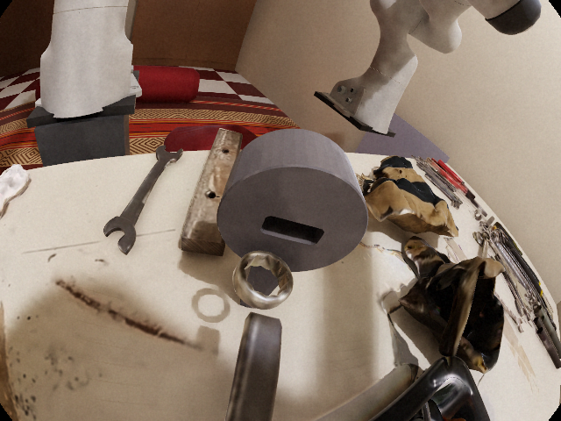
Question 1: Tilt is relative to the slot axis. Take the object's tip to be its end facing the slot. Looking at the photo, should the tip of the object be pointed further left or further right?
It should be pointed further left.

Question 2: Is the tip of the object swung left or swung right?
It's swung right.

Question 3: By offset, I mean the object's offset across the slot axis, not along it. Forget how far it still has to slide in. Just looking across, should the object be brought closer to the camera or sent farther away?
closer

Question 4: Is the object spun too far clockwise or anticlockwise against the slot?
clockwise

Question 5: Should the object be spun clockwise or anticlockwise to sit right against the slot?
anticlockwise

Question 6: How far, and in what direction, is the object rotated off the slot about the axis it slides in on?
5 degrees clockwise

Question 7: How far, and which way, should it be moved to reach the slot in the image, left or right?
9.4 mm right

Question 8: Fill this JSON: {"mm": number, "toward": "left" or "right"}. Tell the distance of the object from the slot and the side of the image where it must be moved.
{"mm": 9.4, "toward": "right"}

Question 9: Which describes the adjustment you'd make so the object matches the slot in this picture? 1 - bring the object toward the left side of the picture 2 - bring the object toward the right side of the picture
2
